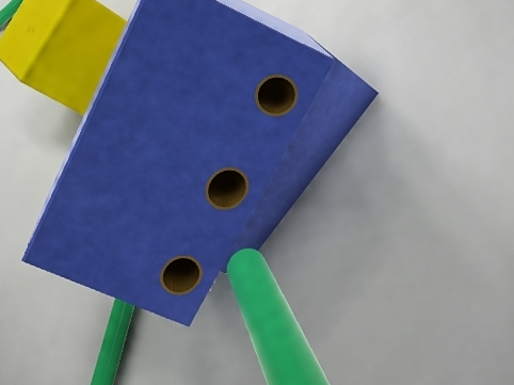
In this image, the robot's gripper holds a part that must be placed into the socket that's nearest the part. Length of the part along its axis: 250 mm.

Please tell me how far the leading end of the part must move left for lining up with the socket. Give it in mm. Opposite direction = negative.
0.3
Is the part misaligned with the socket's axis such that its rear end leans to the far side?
no
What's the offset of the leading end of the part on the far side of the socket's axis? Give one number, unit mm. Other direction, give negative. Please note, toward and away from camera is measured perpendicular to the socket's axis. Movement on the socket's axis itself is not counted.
3.9
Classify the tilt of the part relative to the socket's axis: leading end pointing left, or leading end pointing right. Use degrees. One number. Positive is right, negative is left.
-4
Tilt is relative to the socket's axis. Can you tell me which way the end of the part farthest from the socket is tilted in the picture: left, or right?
Right
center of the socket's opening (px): (227, 188)
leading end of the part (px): (246, 267)
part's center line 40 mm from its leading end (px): (285, 364)
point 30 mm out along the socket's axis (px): (238, 240)
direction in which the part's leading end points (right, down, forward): [-0.11, -0.21, 0.97]
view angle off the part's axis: 24°
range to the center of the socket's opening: 18.4 cm
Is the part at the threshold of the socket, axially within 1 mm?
no
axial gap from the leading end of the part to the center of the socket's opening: 35.2 mm
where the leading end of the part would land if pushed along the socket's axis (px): (231, 202)
